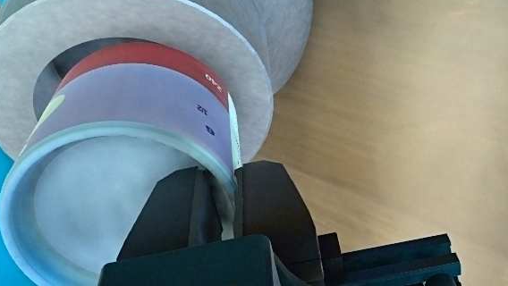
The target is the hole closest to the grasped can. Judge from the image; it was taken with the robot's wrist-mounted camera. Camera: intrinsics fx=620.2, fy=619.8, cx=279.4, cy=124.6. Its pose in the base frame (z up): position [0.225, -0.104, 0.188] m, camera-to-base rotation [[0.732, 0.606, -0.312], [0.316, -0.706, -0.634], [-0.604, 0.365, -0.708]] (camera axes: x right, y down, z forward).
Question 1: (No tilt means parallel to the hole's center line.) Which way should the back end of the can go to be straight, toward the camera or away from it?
Away from the camera, by 12.3°.
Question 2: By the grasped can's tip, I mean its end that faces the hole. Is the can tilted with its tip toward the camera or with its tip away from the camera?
It's tilted 12.3° with its tip away from the camera.
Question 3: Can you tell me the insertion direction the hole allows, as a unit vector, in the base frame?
[-0.70, 0.00, -0.71]
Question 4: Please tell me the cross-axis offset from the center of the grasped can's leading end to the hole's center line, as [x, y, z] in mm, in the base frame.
[-4.2, -3.0, 4.2]
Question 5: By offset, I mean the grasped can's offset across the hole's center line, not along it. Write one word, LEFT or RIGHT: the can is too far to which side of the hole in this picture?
RIGHT
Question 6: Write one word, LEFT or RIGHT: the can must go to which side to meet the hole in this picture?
LEFT
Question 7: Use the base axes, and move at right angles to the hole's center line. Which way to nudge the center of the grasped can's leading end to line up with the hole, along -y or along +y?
-y
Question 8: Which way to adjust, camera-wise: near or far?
Far.
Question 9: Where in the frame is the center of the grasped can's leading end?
(146, 125)
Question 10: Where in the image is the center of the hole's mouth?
(129, 112)
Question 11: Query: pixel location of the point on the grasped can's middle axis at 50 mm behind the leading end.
(127, 216)
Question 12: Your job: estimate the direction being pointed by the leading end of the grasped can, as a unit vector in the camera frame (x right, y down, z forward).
[-0.08, -0.51, 0.86]
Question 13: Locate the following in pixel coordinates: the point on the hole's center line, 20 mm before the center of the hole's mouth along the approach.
(124, 152)
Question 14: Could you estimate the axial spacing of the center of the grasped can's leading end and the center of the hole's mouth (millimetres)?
8.3 mm
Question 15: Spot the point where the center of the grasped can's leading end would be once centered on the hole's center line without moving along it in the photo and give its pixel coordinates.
(127, 128)
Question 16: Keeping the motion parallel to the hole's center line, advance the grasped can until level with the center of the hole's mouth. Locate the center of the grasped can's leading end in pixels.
(148, 109)
